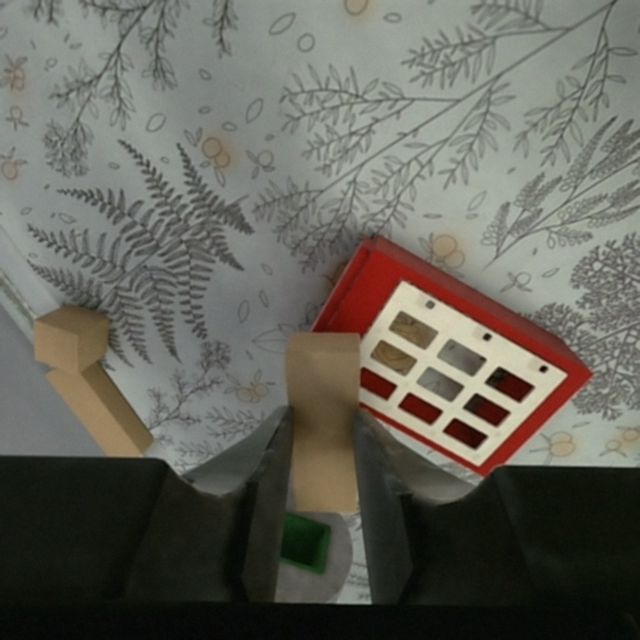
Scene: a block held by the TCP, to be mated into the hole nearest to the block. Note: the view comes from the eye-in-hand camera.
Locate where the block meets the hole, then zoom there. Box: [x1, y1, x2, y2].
[210, 290, 560, 640]
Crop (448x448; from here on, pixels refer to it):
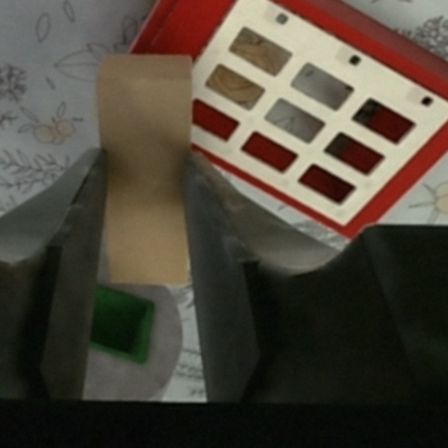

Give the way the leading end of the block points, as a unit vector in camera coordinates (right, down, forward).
[0.02, 0.91, 0.42]

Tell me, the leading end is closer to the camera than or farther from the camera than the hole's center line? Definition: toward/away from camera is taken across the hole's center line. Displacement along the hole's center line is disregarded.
farther

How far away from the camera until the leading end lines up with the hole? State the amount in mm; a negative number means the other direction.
-11

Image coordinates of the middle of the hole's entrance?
(98, 315)

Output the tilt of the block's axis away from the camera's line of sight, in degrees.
41°

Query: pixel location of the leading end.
(149, 266)

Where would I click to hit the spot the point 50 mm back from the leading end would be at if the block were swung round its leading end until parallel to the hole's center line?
(191, 146)

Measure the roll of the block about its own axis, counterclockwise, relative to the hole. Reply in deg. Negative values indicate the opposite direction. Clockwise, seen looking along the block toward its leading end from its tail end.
+5

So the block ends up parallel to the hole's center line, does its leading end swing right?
no

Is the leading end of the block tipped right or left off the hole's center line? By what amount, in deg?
right, 15°

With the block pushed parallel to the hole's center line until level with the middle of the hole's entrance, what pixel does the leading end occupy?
(138, 298)

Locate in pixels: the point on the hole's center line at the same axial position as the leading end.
(109, 281)

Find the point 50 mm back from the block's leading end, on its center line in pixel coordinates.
(146, 141)
